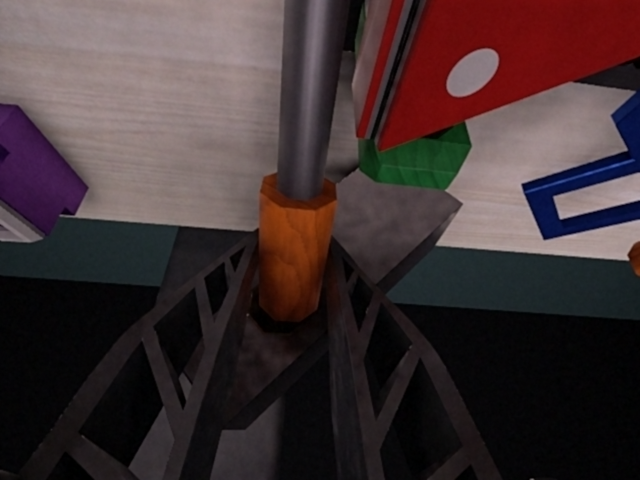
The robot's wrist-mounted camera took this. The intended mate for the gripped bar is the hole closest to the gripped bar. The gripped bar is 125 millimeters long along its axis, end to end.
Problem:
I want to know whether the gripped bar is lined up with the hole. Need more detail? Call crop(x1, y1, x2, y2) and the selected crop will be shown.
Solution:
crop(120, 100, 450, 430)
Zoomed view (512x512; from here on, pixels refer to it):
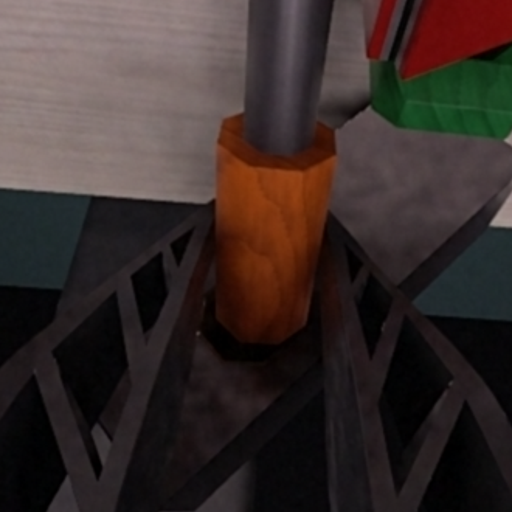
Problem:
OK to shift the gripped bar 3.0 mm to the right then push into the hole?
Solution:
No. That move goes the wrong way. Swing the gripped bar's rear end 10° to the left and 18° toward the viewer, pivoting on its leading end. Move the gripped bar 3.0 mm to the left. Then guide it straight in.
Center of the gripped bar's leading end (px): (262, 307)
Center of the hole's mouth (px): (248, 316)
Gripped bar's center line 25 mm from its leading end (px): (271, 209)
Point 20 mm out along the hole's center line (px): (239, 276)
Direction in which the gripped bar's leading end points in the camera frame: [-0.12, 0.76, 0.64]
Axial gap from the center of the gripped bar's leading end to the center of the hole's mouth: 4.0 mm
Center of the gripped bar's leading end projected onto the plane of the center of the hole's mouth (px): (263, 314)
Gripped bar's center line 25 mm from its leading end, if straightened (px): (253, 250)
